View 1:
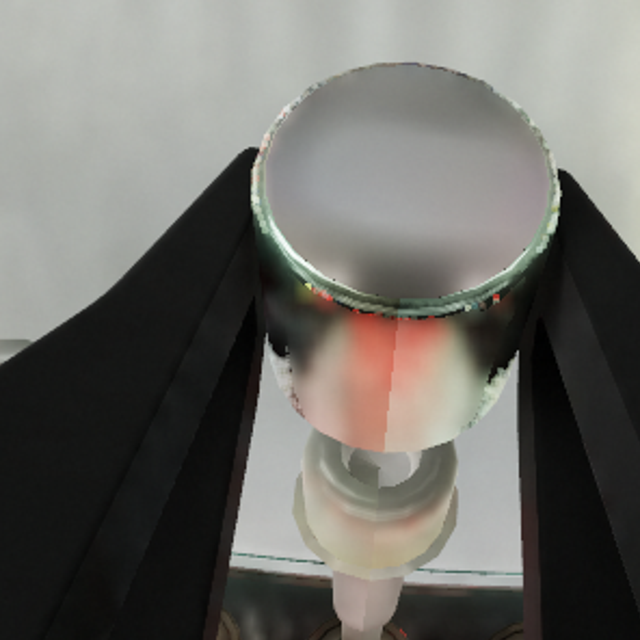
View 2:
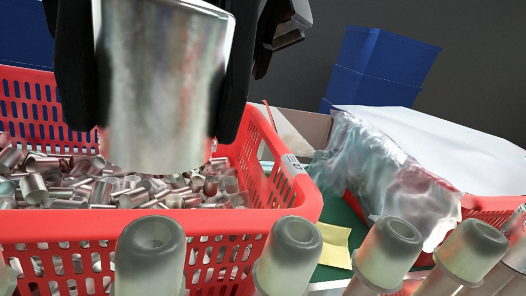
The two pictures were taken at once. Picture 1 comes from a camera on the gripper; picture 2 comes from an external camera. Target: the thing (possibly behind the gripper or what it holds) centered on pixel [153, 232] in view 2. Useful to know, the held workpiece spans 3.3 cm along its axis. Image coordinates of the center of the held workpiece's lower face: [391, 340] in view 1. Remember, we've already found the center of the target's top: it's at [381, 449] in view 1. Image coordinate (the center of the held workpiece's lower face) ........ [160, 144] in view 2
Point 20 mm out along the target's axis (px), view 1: [388, 397]
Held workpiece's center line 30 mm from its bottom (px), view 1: [406, 188]
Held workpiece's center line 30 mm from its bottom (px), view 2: [170, 9]
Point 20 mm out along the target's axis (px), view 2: [157, 178]
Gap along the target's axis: 31.5 mm
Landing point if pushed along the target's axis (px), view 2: [153, 238]
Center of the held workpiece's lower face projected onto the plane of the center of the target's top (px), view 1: [380, 433]

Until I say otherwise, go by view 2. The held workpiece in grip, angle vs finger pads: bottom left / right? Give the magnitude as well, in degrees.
0°

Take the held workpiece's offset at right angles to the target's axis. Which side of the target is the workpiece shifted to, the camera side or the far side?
The camera side, 2.2 mm.

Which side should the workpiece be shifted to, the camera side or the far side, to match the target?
The far side, 2.2 mm.

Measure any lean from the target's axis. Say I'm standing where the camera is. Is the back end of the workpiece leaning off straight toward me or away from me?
Toward
